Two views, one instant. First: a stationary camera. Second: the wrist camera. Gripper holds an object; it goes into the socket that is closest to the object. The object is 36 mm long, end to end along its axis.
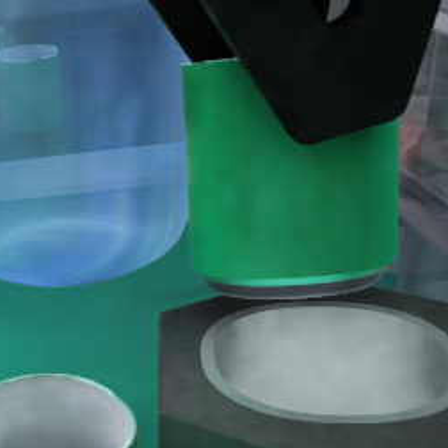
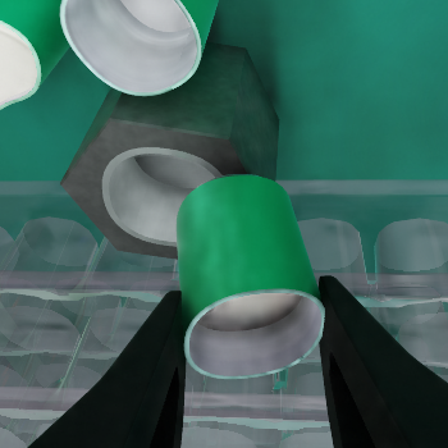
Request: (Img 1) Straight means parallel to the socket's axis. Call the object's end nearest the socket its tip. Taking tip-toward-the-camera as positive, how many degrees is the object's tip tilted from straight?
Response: 13 degrees
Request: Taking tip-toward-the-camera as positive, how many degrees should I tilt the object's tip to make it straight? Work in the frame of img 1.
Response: -13 degrees
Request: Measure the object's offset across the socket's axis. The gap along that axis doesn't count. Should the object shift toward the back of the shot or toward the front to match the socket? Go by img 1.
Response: Toward the front
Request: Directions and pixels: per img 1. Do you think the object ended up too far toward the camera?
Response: No
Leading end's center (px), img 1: [290, 285]
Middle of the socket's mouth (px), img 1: [329, 355]
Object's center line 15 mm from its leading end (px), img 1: [289, 191]
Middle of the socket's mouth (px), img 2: [166, 201]
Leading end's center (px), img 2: [231, 209]
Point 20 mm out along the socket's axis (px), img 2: [148, 264]
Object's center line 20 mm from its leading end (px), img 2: [244, 274]
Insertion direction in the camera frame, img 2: [0.07, -0.63, 0.77]
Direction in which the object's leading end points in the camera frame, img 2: [-0.17, -0.61, 0.77]
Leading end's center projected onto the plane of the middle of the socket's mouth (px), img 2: [233, 201]
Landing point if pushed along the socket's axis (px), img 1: [289, 301]
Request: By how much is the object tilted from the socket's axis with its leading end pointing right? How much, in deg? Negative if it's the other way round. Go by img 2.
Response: -13
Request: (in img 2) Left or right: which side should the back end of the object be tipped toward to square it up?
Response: Left
